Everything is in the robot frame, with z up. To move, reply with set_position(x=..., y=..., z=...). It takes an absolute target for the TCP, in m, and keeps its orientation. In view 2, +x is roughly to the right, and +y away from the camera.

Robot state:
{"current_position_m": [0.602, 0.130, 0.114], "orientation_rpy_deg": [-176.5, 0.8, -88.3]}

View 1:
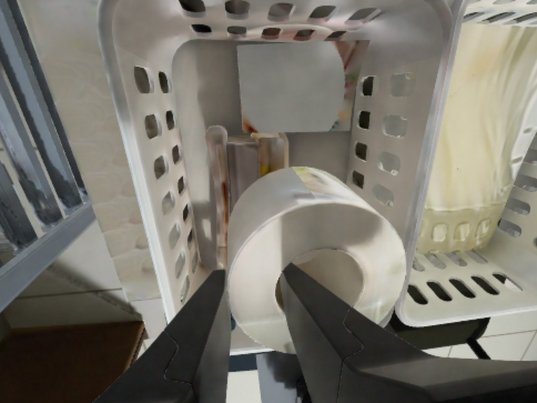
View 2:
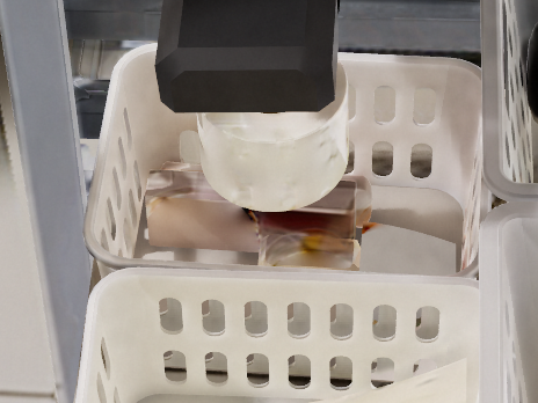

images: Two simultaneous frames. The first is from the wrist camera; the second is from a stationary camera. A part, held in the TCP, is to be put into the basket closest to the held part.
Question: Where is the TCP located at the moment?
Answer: [0.602, 0.130, 0.114]
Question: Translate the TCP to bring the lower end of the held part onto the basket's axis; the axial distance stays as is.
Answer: set_position(x=0.609, y=0.133, z=0.114)
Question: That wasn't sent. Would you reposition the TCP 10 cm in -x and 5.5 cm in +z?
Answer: set_position(x=0.502, y=0.130, z=0.169)
